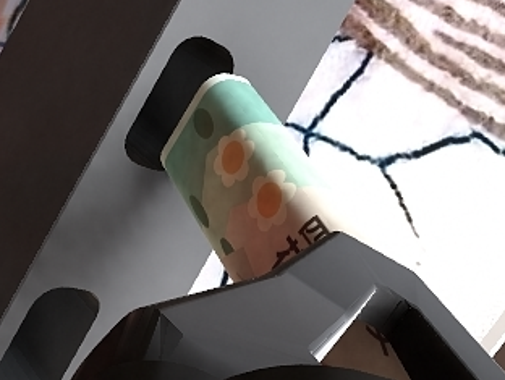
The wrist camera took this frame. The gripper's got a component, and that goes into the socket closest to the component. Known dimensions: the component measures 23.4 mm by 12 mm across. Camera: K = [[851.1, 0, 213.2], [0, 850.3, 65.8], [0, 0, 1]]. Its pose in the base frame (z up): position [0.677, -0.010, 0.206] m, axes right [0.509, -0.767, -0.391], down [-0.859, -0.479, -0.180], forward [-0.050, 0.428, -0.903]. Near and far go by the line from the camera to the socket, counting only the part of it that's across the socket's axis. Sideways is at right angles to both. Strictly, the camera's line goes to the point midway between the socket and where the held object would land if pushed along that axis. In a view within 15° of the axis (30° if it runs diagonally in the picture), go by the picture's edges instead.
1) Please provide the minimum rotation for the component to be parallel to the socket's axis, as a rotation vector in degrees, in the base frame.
[2, 5, 13]
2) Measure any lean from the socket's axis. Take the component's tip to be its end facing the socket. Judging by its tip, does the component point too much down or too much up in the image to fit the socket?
up
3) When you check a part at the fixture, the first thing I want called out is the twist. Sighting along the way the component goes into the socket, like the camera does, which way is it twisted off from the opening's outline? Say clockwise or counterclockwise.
counterclockwise
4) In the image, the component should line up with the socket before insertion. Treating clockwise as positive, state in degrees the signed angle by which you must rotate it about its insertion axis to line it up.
+11°
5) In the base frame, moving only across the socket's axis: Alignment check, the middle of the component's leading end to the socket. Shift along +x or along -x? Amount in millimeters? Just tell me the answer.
0.0 mm
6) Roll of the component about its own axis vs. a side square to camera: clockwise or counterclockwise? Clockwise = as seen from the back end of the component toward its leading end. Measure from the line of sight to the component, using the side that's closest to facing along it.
Counterclockwise
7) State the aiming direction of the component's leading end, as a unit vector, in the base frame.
[0.23, 0.90, -0.37]
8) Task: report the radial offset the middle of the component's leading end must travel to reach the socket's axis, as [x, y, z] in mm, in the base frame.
[0.0, 0.1, 0.1]
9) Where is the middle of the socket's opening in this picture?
(180, 105)
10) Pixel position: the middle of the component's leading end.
(203, 121)
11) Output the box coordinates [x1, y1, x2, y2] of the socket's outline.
[124, 36, 233, 171]
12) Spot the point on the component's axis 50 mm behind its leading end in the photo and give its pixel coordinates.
(341, 321)
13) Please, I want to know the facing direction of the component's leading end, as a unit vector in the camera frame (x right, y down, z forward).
[-0.43, -0.56, 0.71]
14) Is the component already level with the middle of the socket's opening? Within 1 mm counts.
No
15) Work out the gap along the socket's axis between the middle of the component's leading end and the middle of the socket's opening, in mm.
7.8 mm
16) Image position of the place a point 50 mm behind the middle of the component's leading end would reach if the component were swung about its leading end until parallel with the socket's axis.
(394, 260)
